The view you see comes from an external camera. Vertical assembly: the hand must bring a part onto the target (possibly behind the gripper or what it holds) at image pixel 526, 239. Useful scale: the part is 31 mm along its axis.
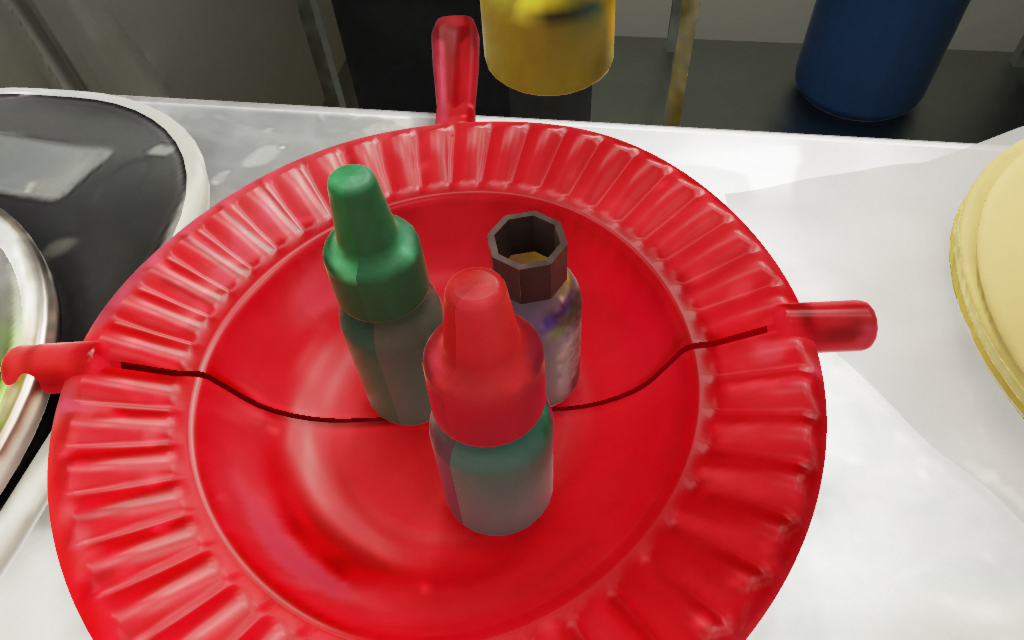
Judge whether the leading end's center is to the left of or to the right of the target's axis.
Right
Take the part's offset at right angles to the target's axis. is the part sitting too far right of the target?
yes
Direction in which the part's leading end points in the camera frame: [0.05, 0.60, 0.80]
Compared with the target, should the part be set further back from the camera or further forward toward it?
Further forward
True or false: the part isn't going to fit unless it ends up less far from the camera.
True
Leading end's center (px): (548, 59)
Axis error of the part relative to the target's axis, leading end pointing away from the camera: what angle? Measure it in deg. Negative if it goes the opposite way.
0
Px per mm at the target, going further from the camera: 3.6
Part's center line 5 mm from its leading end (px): (548, 30)
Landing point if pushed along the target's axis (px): (550, 229)
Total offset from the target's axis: 5.4 mm
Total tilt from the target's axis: 0°
